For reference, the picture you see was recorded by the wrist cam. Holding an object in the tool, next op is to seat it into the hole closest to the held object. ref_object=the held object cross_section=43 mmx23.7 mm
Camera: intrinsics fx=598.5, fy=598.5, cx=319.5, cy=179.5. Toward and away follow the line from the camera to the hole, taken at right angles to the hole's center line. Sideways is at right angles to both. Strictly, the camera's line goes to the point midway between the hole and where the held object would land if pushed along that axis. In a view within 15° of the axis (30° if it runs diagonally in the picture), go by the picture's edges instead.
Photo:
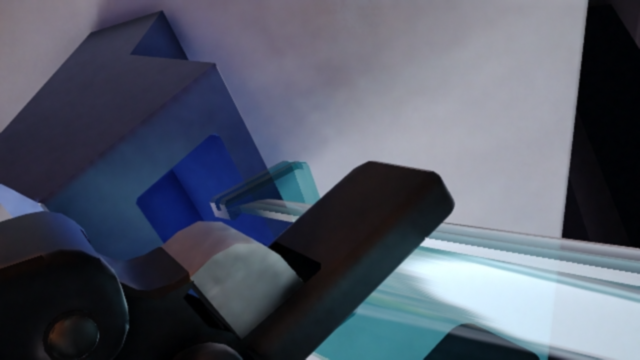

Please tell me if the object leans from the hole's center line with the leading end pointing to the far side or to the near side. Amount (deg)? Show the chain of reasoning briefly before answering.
If it were straight, the object would be seen about 47° from end-on
It's seen about 33° from end-on
Its rear end leans 47 - 33 = 14° to the near side, so its leading end points to the far side
=> far side, 14 degrees
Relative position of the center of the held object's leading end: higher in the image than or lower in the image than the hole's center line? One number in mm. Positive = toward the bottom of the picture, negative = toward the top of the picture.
0.0
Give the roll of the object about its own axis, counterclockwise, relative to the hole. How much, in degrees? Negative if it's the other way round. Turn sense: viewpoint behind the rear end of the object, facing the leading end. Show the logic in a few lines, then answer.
Across its leading end, its midline runs from (250, 177) to (309, 329)
Matched to the hole, that would run from (233, 189) to (323, 316)
So it's rolled about 14° clockwise
=> -14
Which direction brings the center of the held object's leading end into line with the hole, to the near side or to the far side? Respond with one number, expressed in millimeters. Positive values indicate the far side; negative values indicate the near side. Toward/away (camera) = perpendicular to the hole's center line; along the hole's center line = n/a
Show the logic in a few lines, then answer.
Leading end at (281, 256), hole at (218, 231)
Gap along the axis ≈ 19.6 mm
Pushed straight in, it lands at (231, 236)
Its miss has a component of 13.6 px to the far side
Scale that way ≈ 2.82 px/mm
Offset = 13.6 / 2.82 = 4.8 mm
=> -4.8
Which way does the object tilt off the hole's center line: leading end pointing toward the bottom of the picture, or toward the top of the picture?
down
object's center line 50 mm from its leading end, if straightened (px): (458, 327)
